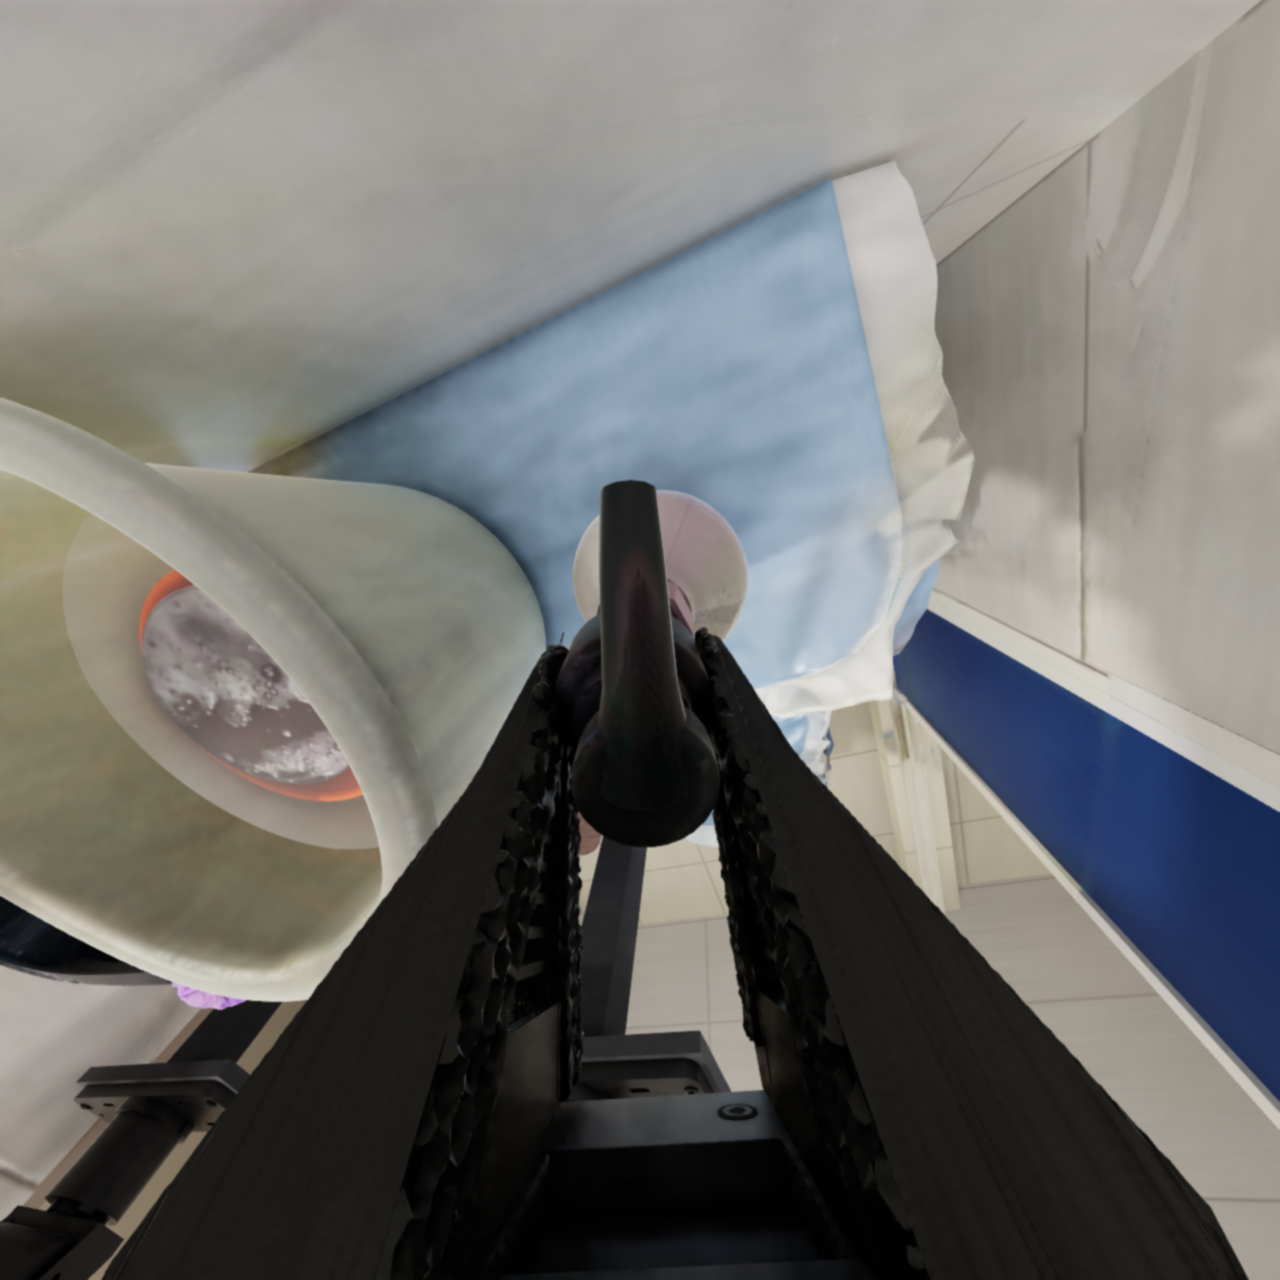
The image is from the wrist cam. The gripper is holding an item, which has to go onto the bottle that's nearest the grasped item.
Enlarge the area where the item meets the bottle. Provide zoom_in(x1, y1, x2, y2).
zoom_in(420, 560, 800, 940)
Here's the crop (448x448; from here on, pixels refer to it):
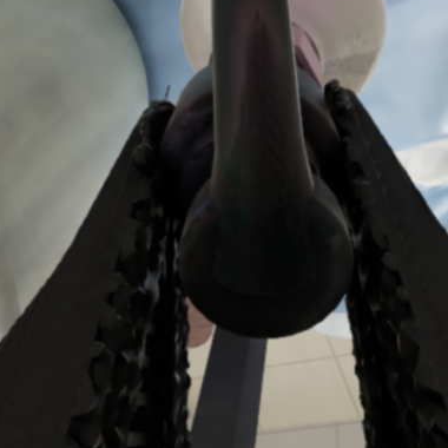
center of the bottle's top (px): (259, 91)
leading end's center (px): (253, 131)
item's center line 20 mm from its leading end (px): (252, 182)
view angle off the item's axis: 22°
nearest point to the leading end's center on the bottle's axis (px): (253, 114)
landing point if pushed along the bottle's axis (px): (259, 107)
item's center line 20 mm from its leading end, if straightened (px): (236, 191)
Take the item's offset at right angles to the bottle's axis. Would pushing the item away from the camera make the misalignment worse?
Yes
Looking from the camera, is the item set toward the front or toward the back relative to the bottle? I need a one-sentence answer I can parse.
It is set toward the back.
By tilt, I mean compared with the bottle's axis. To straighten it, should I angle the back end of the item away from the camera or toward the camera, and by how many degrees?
Away from the camera, 6 degrees
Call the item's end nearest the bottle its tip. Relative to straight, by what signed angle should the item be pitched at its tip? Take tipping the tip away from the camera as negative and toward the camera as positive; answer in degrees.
+6°
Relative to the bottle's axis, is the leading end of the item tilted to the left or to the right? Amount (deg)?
5° left
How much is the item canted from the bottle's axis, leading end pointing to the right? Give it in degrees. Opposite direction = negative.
-5
